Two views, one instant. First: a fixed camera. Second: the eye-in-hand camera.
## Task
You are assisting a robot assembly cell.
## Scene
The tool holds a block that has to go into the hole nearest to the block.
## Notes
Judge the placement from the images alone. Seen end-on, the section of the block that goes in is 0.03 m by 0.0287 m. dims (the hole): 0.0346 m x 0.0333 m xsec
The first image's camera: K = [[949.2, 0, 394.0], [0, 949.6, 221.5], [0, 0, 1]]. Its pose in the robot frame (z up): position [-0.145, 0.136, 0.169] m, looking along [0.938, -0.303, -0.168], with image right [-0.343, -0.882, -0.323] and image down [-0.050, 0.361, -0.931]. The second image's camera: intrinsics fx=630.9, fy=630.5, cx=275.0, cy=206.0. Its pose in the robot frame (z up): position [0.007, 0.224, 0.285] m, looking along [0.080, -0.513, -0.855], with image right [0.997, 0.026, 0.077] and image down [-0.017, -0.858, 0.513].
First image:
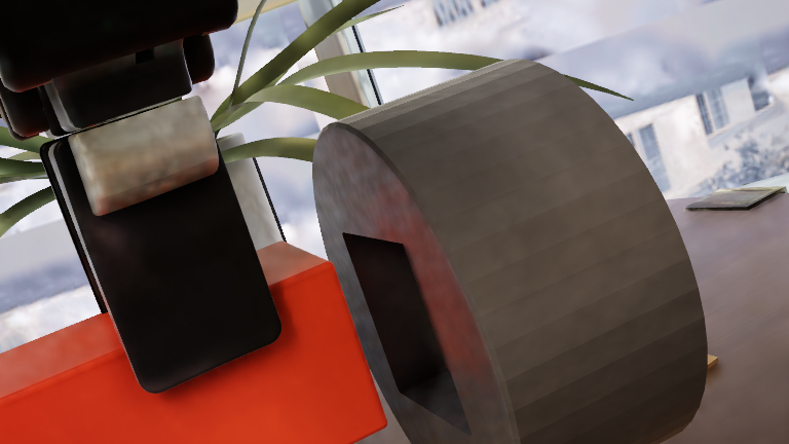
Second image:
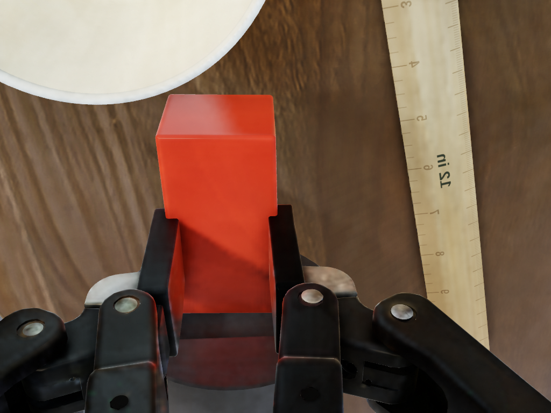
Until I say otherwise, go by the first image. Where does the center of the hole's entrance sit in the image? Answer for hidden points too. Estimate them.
[401, 326]
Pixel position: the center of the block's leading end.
[333, 326]
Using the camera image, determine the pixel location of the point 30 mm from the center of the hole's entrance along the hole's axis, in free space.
[241, 398]
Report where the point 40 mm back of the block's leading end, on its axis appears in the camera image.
[102, 427]
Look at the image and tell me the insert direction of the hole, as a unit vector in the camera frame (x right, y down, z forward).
[0.88, -0.36, 0.30]
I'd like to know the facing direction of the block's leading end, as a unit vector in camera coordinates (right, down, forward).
[0.88, -0.36, 0.31]
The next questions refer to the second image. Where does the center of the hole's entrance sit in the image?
[231, 302]
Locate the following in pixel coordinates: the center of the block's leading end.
[230, 283]
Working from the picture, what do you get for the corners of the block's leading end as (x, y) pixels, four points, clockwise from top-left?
[186, 256], [276, 256], [279, 314], [177, 314]
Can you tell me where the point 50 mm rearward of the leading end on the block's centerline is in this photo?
[226, 136]
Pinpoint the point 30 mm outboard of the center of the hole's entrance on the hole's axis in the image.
[230, 224]
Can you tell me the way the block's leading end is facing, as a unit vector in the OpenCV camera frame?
[-0.02, 0.86, 0.52]
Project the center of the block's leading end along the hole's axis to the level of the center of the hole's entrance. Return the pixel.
[230, 312]
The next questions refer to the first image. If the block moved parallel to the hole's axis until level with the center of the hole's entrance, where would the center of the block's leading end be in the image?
[393, 300]
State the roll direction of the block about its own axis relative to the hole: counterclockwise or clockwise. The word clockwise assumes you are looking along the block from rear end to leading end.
Clockwise
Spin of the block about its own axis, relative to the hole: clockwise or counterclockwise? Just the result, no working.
Clockwise
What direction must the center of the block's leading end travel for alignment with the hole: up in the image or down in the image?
Down
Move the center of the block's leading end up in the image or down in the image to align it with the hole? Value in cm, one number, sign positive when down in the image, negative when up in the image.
0.5
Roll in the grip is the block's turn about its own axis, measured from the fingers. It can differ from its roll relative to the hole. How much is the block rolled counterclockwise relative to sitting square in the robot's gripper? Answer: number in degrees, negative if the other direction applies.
-2
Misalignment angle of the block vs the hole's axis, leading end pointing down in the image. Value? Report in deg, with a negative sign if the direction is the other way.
0
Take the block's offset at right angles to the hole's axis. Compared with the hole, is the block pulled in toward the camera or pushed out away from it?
Pulled in
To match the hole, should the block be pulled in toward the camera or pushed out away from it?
Pushed out
